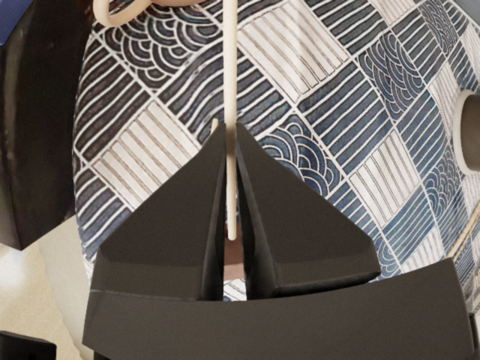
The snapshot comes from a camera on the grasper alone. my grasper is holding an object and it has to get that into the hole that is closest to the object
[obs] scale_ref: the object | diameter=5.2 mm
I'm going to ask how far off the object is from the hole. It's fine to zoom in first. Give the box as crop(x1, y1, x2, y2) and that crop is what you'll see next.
crop(170, 190, 270, 290)
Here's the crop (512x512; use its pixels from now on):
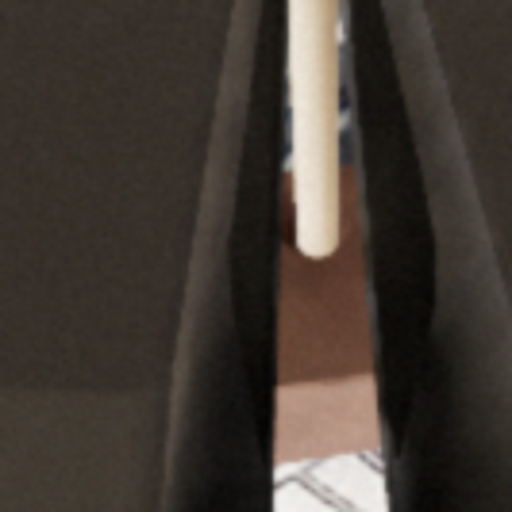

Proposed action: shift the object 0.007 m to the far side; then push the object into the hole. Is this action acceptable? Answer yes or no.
No. Swing the object's tail end 8.8° right, pivoting on its leading end. Then make that move, and guide it straight in.

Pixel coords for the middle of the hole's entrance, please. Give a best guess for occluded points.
(309, 220)

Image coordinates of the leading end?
(317, 243)

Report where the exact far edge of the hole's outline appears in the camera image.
(316, 190)

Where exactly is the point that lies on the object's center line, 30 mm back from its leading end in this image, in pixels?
(314, 79)

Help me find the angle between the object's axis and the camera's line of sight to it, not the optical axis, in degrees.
36.8°

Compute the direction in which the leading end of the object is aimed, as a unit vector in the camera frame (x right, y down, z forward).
[-0.01, 0.78, 0.62]

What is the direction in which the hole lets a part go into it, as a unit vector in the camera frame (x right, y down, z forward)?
[-0.17, 0.77, 0.62]

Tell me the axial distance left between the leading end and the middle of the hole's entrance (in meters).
0.005 m

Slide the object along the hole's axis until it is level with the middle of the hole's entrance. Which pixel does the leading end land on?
(312, 263)

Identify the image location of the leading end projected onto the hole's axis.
(314, 200)

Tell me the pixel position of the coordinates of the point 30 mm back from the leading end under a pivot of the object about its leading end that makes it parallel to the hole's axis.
(357, 83)

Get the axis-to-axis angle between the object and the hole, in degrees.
8.9°
